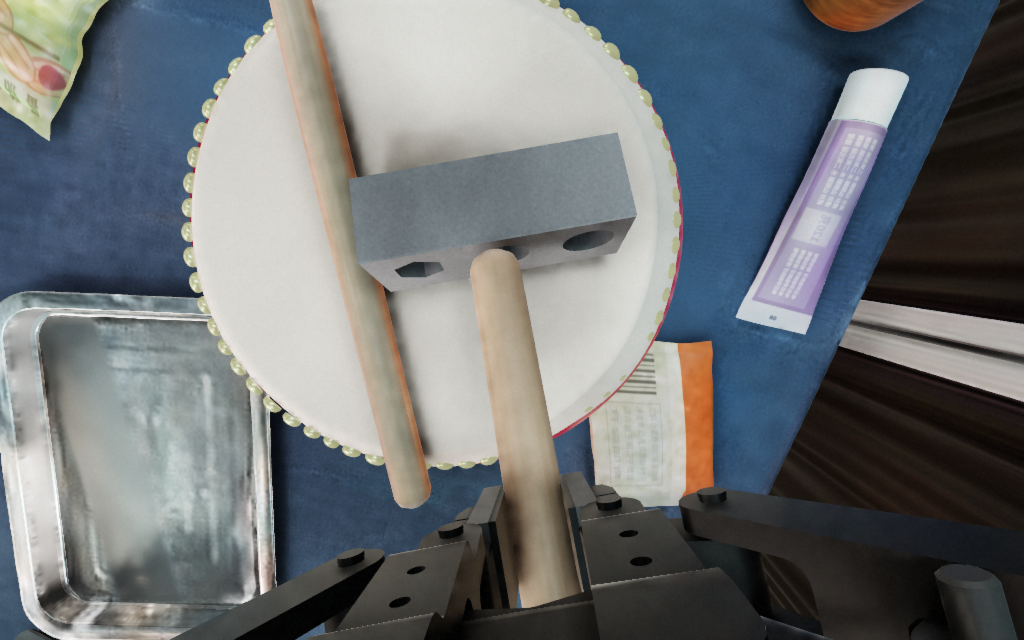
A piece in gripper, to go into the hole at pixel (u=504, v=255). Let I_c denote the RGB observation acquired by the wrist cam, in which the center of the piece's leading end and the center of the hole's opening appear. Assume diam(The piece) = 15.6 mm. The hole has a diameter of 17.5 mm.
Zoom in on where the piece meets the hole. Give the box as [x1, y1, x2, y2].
[420, 200, 640, 420]
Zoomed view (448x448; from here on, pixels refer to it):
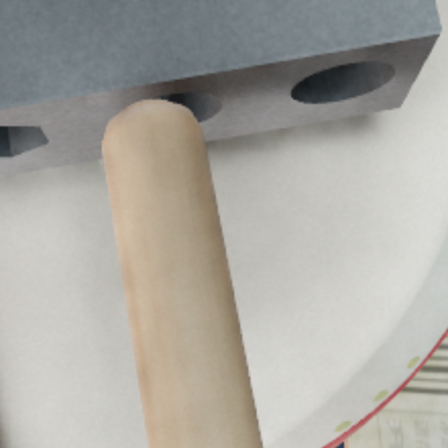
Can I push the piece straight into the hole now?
Not yet. Swing the piece's tail end 5 deg further from the camera, pivoting on its leading end. Move the piece 4 mm to the right and 12 mm further from the camera. Then push it straight in.
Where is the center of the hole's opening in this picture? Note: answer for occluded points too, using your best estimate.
(171, 113)
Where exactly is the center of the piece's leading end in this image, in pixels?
(147, 110)
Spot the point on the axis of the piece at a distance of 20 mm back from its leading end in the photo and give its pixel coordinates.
(168, 233)
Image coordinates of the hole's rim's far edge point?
(173, 129)
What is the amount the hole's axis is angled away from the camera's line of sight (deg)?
71
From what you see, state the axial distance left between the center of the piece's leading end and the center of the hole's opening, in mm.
3
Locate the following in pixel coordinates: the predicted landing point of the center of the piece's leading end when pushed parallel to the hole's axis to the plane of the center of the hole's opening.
(144, 91)
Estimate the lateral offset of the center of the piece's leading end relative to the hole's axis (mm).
12
